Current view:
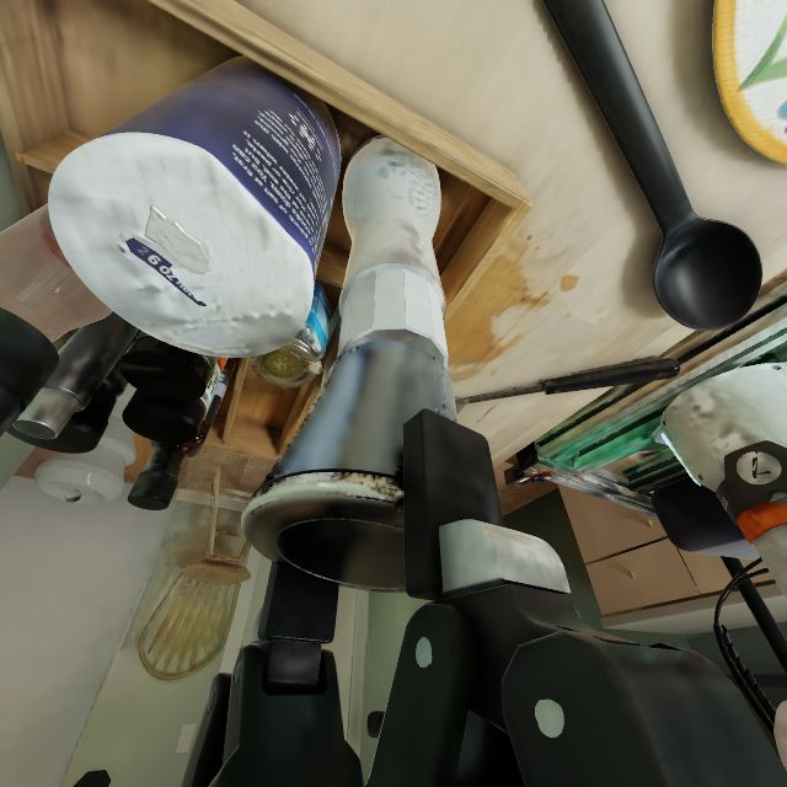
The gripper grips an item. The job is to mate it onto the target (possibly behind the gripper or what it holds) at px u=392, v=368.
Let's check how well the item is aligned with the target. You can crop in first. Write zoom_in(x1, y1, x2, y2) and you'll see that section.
zoom_in(210, 250, 610, 650)
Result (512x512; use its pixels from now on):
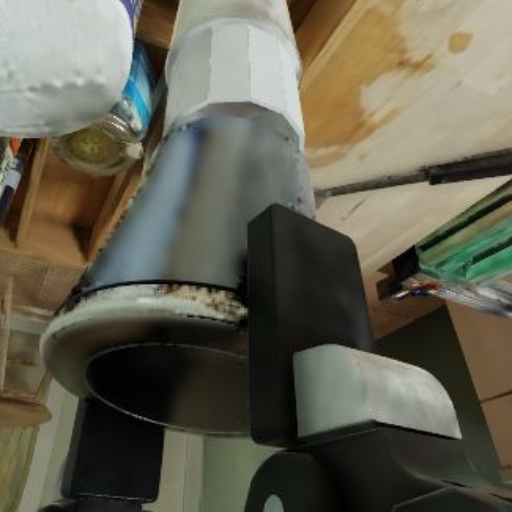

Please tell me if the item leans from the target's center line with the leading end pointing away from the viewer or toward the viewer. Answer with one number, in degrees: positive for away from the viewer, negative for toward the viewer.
+4

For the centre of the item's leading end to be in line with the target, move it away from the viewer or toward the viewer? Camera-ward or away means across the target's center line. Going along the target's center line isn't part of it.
Toward

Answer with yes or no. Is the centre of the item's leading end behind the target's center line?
Yes

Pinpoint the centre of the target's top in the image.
[234, 152]

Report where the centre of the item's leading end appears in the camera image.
[230, 180]

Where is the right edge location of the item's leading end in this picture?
[311, 186]

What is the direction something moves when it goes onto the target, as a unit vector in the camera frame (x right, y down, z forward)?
[-0.01, -0.77, 0.64]

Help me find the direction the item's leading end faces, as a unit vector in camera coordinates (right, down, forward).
[0.11, -0.71, 0.69]

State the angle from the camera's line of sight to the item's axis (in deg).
46°

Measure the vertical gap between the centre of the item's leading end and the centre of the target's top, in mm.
5 mm

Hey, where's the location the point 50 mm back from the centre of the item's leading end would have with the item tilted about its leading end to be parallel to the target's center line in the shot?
[230, 348]

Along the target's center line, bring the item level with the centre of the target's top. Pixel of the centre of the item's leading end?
[230, 167]

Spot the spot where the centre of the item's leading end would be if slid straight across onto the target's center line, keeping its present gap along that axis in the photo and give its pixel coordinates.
[234, 165]
